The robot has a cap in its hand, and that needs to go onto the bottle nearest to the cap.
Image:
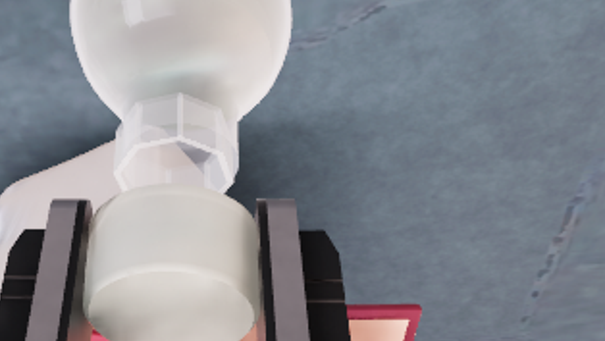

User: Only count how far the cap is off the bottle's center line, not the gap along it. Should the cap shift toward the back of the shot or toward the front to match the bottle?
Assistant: Toward the back
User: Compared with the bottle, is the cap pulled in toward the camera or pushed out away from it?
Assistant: Pulled in
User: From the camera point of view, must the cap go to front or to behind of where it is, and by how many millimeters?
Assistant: To behind, 12.3 mm
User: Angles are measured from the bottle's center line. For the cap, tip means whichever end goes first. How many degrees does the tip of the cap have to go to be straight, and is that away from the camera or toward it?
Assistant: 2°, away from the camera
